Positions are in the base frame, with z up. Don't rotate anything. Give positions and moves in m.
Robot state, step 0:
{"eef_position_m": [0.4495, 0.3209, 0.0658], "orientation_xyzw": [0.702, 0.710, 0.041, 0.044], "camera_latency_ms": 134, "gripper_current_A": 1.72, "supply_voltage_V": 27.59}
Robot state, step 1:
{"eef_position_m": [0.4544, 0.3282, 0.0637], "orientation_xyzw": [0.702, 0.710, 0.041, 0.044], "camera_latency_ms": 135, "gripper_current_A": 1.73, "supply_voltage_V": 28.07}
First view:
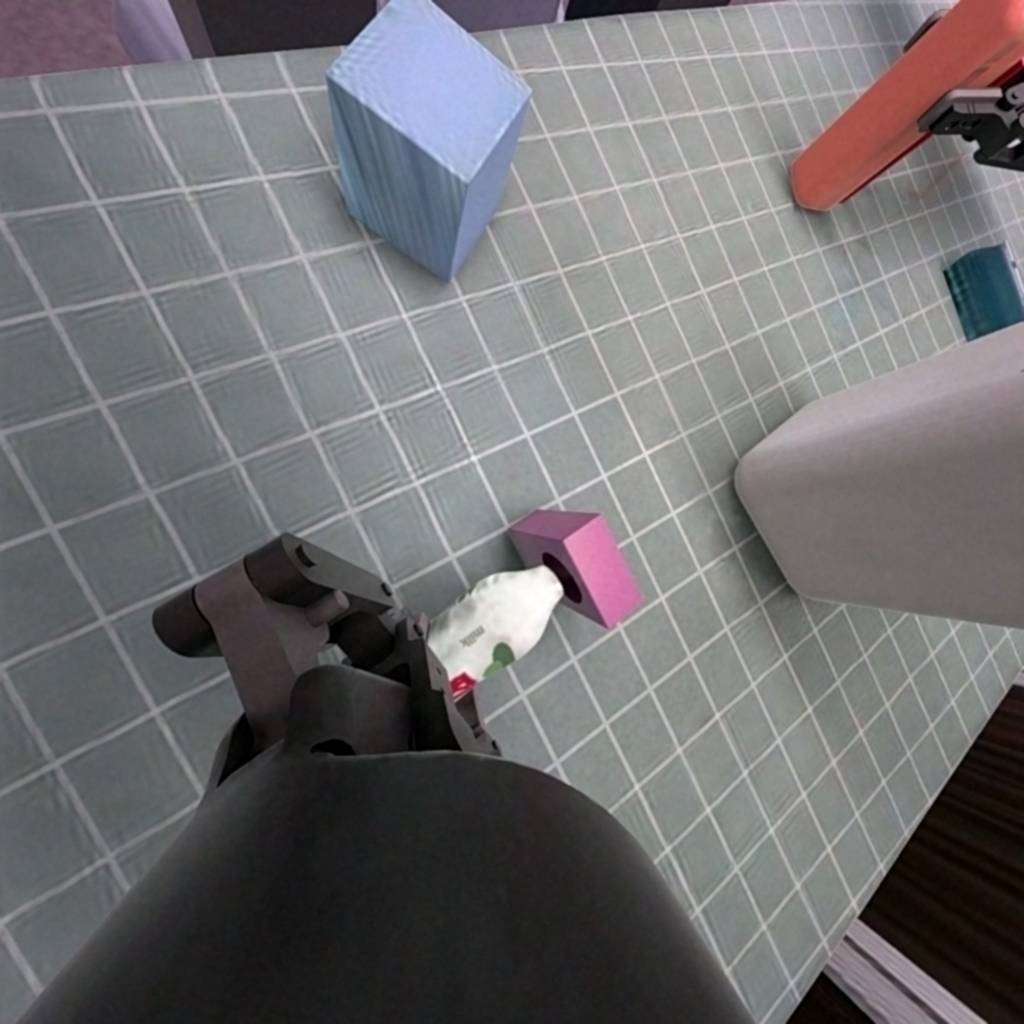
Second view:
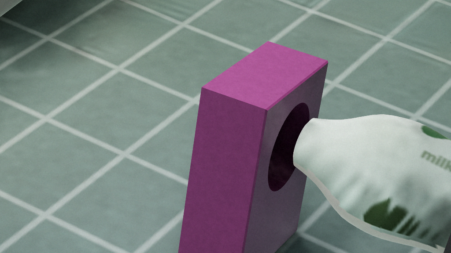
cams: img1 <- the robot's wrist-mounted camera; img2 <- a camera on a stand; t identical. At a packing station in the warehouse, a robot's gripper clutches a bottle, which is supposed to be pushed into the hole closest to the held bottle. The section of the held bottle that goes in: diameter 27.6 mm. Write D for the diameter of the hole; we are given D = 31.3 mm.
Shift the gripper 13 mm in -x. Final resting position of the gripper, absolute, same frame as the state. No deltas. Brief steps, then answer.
Now at [0.4544, 0.3282, 0.0637]
Move by [-0.0130, 0.0000, 0.0000]
x: 0.4544 - 0.0130 = 0.4414
y: 0.3282 + 0.0000 = 0.3282
z: 0.0637 + 0.0000 = 0.0637
Final answer: [0.4414, 0.3282, 0.0637]
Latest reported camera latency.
135 ms
